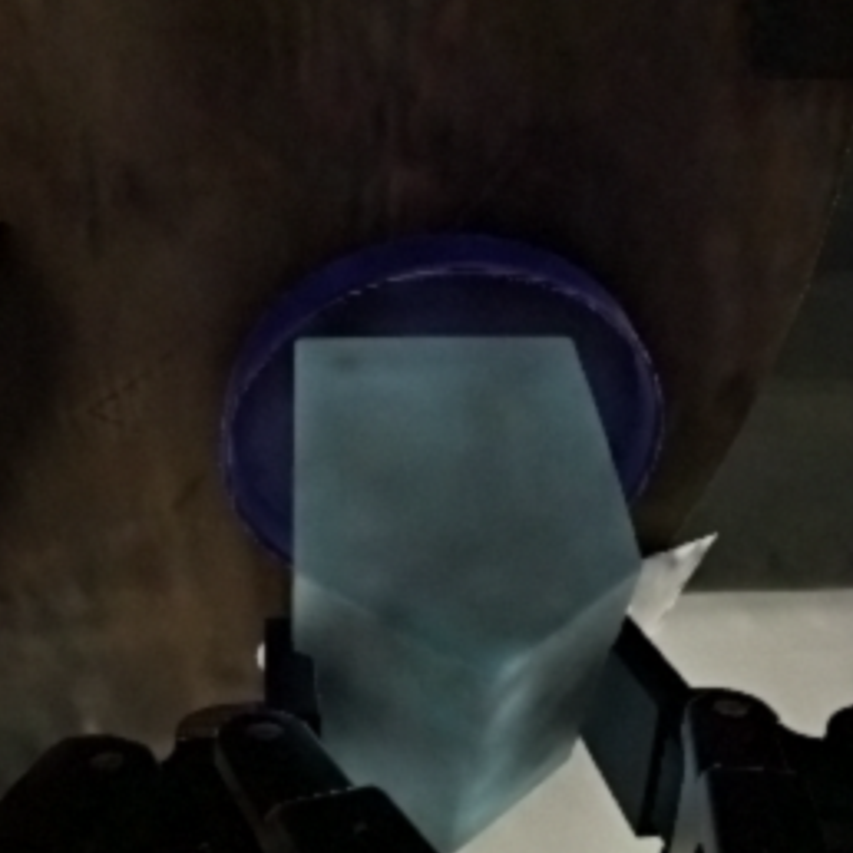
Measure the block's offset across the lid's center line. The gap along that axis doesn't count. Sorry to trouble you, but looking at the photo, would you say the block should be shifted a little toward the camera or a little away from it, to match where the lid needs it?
away
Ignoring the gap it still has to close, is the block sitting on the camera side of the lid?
Yes
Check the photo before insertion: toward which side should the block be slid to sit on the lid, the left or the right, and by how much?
The right, 3.9 mm
